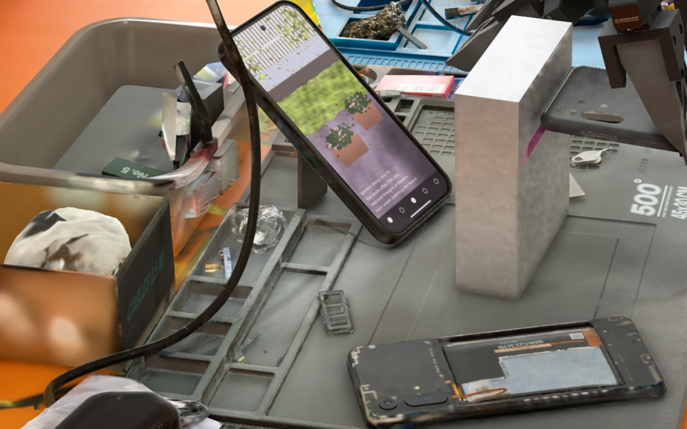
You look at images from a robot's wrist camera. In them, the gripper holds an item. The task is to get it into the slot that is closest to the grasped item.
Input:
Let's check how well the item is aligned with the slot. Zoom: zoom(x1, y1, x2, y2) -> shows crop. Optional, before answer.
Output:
zoom(460, 10, 640, 190)
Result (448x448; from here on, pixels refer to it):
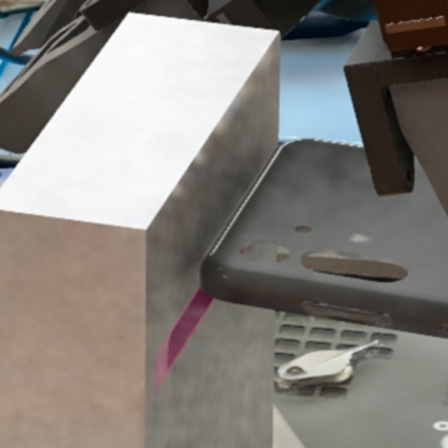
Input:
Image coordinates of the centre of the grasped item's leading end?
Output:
(235,211)
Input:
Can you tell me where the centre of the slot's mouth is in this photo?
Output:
(215,278)
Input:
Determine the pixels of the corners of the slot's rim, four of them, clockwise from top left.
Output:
(261,191), (261,222), (167,370), (167,337)
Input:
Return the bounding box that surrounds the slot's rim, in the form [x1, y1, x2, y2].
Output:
[167, 191, 261, 370]
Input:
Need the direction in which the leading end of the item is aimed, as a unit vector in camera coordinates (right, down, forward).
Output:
[-0.93, -0.17, 0.31]
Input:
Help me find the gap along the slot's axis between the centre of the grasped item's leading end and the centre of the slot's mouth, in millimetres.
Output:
2
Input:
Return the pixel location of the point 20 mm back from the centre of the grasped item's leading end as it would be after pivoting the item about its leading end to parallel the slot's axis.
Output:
(319,222)
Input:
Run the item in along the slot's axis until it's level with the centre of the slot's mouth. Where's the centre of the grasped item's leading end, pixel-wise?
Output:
(225,209)
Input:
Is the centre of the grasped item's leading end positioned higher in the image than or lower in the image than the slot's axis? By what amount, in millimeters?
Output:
16 mm higher
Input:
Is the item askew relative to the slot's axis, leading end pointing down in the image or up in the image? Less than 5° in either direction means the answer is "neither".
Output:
neither
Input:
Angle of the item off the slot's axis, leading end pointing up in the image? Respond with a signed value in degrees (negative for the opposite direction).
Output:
+1.5
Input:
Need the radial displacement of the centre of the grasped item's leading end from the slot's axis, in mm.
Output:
16
